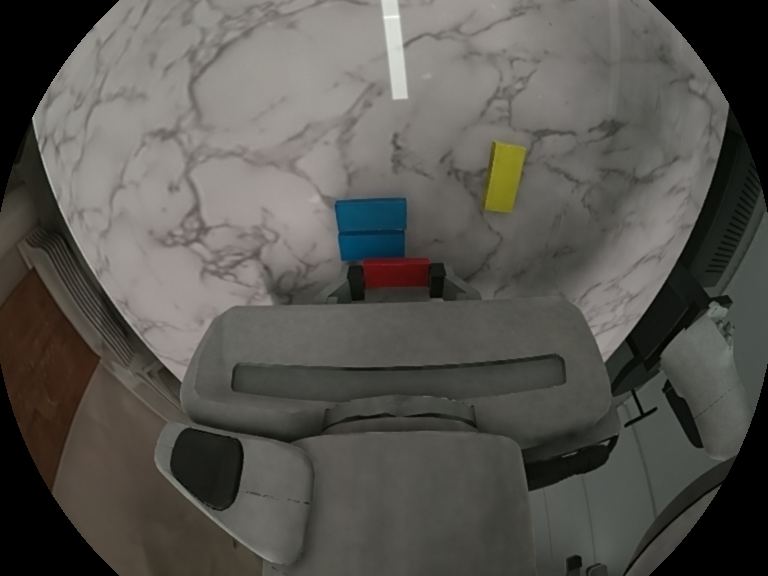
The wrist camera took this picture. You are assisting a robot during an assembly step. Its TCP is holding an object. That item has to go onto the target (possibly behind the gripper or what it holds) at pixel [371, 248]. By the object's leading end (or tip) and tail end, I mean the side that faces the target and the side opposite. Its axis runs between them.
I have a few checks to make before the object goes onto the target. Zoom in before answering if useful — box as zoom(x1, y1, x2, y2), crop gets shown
zoom(300, 160, 510, 370)
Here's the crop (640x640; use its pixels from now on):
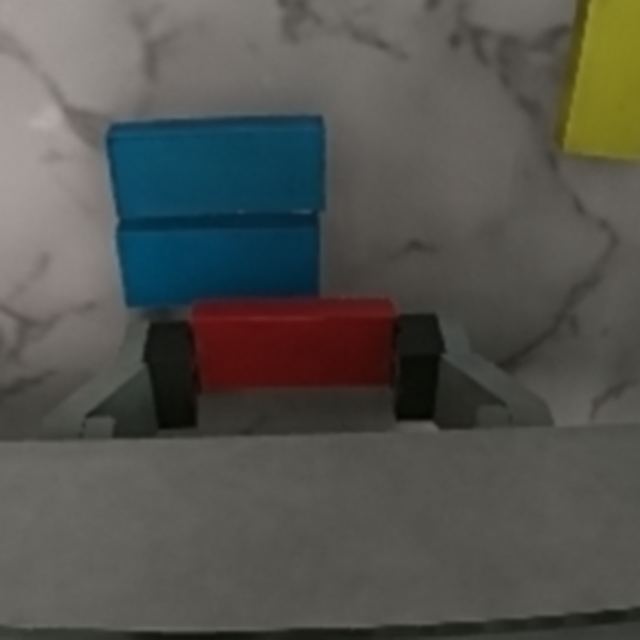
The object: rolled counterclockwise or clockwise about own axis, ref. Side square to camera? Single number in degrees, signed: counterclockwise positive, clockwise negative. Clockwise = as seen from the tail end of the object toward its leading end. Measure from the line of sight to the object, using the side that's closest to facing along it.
-1
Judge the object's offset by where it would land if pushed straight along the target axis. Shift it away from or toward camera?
Toward
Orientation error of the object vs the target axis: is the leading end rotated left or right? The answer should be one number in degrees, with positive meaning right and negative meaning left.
0
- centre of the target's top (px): (218, 269)
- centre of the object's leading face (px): (293, 333)
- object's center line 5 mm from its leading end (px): (293, 347)
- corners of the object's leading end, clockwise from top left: (192, 299), (393, 296), (387, 365), (199, 368)
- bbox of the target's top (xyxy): [112, 226, 321, 309]
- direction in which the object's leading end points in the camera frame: [0.02, -0.66, 0.75]
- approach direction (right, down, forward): [0.01, -0.67, 0.74]
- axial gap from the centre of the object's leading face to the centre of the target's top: 4.3 mm
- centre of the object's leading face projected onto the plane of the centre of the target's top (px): (292, 321)
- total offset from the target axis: 21.4 mm
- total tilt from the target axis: 1°
